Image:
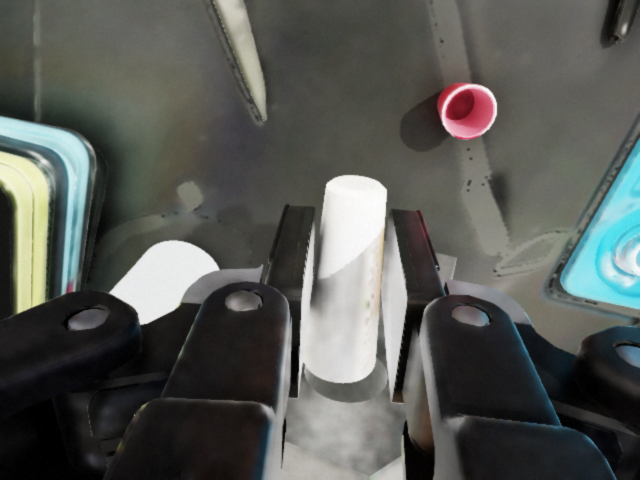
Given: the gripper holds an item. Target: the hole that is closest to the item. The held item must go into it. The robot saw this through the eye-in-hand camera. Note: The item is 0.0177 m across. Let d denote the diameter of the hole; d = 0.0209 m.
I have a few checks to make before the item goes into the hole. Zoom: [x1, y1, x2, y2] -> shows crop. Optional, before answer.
[170, 130, 520, 480]
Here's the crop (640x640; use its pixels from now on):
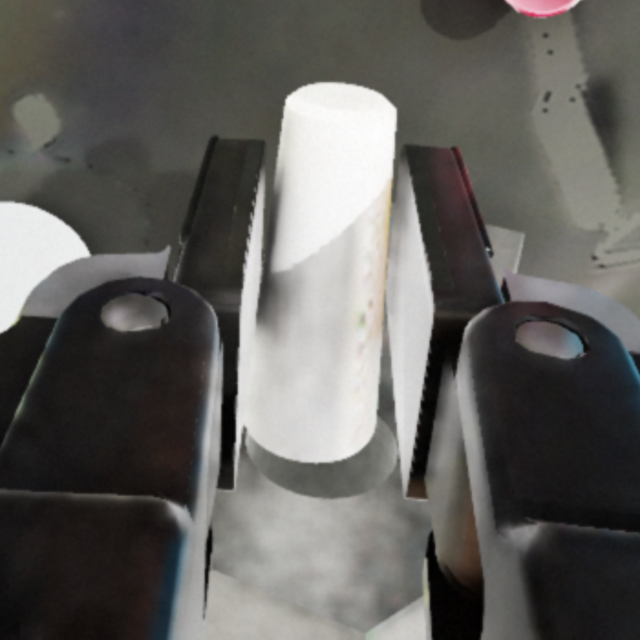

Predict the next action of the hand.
Shift the item 2.1 mm to the right and 2.3 mm away from the viewer. Then push it straight in.

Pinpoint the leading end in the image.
(308, 418)

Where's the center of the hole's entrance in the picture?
(321, 442)

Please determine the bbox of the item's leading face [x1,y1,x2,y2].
[241, 377, 375, 465]

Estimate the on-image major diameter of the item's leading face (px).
135 px

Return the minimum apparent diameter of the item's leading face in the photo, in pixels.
87 px

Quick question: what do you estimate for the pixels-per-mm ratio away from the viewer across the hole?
4.9

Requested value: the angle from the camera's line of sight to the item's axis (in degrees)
51 degrees

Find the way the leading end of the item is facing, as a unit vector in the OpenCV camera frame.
[-0.07, 0.90, 0.42]

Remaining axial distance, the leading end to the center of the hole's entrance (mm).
5.8 mm

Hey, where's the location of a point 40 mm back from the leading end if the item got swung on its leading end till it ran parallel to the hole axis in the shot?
(336, 136)

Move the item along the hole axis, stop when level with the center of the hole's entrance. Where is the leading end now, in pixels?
(304, 451)
